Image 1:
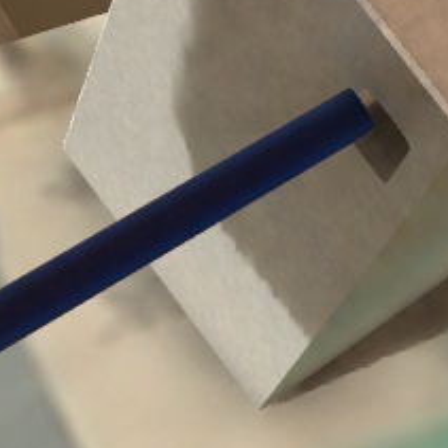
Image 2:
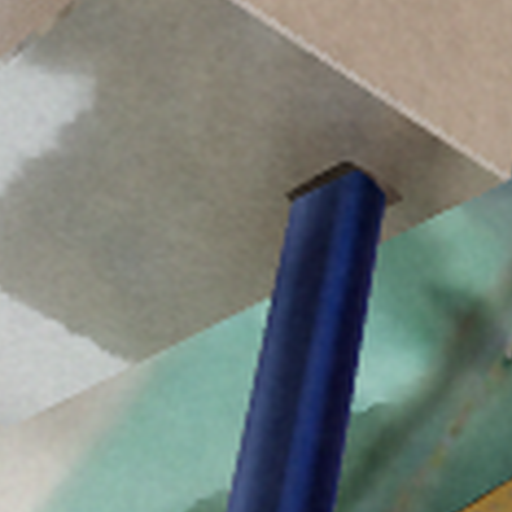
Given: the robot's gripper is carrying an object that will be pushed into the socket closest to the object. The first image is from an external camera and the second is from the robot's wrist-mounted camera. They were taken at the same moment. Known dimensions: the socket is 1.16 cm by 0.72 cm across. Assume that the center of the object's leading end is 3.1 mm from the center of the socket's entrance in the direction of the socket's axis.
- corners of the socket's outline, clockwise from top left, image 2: x=281, y=195, x=349, y=157, x=409, y=196, x=339, y=232
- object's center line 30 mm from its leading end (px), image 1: x=84, y=270

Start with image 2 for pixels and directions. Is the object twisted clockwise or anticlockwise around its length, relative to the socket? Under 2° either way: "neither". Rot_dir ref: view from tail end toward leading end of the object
clockwise

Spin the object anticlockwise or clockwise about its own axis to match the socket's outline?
anticlockwise
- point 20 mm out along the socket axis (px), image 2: x=288, y=379

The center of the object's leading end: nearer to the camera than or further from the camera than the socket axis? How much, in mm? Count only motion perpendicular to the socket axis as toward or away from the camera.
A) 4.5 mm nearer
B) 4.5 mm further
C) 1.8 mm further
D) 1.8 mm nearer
A

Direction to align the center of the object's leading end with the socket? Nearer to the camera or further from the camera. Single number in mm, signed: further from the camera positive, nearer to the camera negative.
+4.5
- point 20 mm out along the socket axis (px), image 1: x=202, y=253
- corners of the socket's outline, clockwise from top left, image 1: x=364, y=83, x=413, y=146, x=385, y=185, x=338, y=125

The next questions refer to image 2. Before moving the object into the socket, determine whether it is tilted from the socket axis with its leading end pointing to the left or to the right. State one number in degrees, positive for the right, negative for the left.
-5

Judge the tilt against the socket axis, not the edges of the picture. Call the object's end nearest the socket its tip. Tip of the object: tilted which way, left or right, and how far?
5° to the left
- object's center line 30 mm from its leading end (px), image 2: x=289, y=463
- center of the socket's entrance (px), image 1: x=375, y=135
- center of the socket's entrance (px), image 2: x=344, y=196

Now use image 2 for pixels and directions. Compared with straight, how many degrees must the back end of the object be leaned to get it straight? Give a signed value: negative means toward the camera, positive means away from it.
+12°
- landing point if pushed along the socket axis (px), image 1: x=368, y=101
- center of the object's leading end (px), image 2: x=340, y=198
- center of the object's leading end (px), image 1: x=342, y=119
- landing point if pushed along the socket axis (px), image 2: x=348, y=171
